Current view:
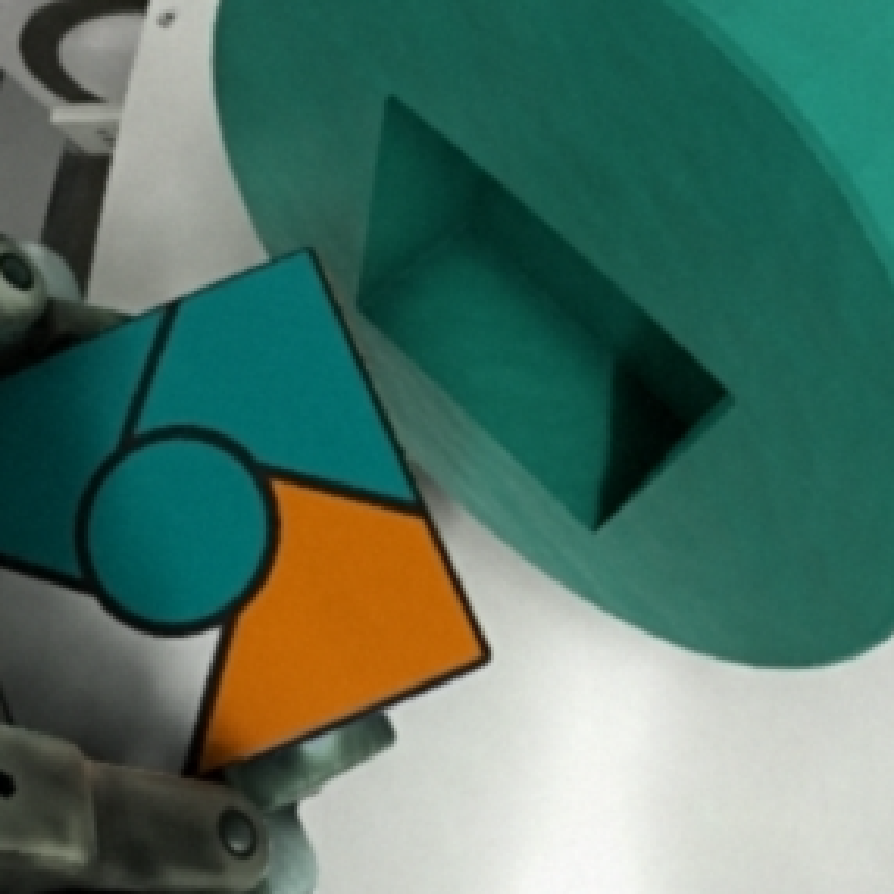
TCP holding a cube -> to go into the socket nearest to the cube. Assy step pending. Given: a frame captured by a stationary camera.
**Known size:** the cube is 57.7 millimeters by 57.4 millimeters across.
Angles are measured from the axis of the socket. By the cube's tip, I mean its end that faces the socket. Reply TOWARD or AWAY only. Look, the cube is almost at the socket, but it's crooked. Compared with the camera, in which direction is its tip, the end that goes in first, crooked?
TOWARD

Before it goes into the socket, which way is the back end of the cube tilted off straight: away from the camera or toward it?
The back end is tilted 12.5° away from the camera.

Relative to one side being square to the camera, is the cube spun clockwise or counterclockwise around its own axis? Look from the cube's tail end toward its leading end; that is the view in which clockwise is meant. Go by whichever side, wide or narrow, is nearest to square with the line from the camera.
Counterclockwise

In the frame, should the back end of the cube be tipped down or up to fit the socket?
down

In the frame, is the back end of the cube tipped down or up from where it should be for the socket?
up

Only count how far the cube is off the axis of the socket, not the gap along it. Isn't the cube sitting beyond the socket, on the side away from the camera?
Yes

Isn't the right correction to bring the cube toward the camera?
Yes

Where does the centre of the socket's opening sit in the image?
(506, 342)

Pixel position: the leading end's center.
(400, 491)

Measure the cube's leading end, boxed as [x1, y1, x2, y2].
[312, 239, 497, 675]

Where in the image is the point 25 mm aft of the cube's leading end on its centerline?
(245, 555)

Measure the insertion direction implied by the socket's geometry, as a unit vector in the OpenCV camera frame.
[0.68, -0.66, 0.32]

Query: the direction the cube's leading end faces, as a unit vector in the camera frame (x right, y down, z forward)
[0.91, -0.38, 0.13]

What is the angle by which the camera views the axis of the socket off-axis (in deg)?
62.1

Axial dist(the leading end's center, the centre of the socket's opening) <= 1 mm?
No

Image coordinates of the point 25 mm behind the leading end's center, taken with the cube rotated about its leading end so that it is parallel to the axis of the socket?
(278, 605)

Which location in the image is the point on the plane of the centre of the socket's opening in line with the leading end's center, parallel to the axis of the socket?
(524, 376)
